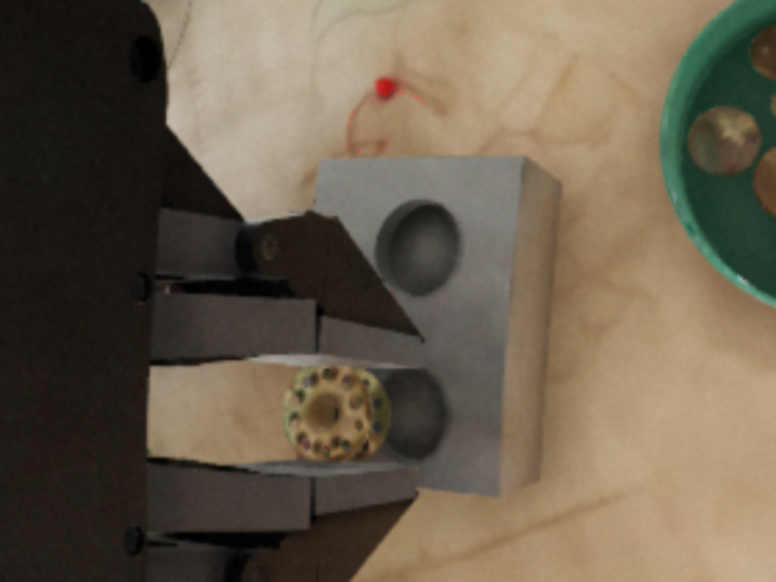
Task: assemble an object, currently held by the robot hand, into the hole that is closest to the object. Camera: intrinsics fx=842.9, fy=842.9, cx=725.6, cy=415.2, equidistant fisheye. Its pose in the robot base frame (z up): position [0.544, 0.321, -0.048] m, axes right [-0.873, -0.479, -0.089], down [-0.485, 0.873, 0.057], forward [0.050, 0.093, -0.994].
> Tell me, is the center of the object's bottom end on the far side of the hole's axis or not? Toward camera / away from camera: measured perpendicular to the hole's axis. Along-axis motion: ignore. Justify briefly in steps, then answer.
Leading end at (347, 415), hole at (404, 413)
Gap along the axis ≈ 17.2 mm
Pushed straight in, it lands at (384, 411)
Its miss has a component of 19.9 px to the far side
Scale that way ≈ 3.79 px/mm
Offset = 19.9 / 3.79 = 5.3 mm
So: yes
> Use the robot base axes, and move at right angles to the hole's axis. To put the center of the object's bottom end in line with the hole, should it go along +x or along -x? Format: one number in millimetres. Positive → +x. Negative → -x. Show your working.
Move toward the bottom of the picture ≈ 1.0 mm, along [-0.57, 0.82, 0.00]
Move to the far side ≈ -5.2 mm, along [0.82, 0.57, 0.00]
x: 1.0 × -0.57 + -5.2 × 0.82 = -4.8 mm
So: -4.8
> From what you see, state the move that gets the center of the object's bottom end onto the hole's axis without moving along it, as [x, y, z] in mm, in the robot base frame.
[-4.9, -2.1, 0.0]
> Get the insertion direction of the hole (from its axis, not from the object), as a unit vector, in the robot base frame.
[0.00, 0.00, -1.00]
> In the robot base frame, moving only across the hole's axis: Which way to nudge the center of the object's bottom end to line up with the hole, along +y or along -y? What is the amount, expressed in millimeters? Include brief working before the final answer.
Move toward the bottom of the picture ≈ 1.0 mm, along [-0.57, 0.82, 0.00]
Move to the far side ≈ -5.2 mm, along [0.82, 0.57, 0.00]
y: 1.0 × 0.82 + -5.2 × 0.57 = -2.1 mm
So: 2.1 mm -y
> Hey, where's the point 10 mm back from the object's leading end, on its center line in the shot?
(328, 415)
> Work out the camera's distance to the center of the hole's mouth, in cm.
19.6 cm
